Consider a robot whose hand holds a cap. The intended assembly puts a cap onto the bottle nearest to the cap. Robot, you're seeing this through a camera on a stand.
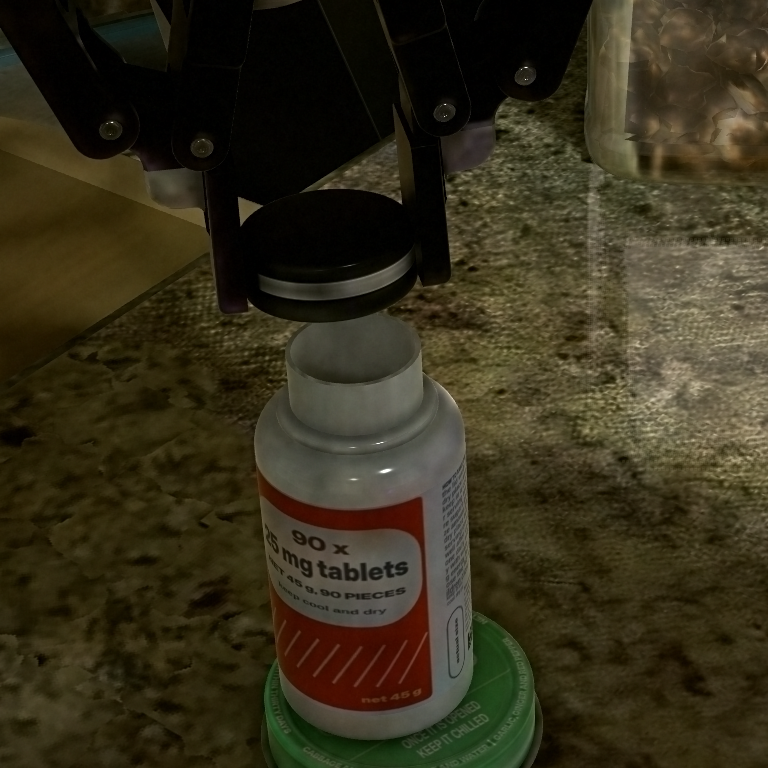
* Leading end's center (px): (330, 281)
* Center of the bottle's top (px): (352, 347)
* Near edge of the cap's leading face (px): (333, 323)
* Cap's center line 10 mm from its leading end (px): (326, 242)
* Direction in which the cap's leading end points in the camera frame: [0.07, 0.86, 0.51]
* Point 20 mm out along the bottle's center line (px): (347, 274)
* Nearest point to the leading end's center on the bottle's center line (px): (348, 284)
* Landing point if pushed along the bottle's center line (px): (335, 343)
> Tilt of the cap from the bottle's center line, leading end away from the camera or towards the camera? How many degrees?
Towards, 4 degrees
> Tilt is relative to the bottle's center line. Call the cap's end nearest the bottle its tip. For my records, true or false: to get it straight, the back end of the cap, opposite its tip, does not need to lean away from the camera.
True
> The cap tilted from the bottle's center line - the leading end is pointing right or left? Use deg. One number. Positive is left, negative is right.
-1
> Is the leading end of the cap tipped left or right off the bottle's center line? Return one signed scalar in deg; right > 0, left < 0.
1
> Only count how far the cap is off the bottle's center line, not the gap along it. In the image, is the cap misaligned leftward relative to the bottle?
Yes
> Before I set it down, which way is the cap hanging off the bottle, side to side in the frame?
Left
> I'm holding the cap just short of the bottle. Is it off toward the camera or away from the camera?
It's off away from the camera.
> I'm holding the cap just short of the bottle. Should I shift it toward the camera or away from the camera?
I should shift it toward the camera.
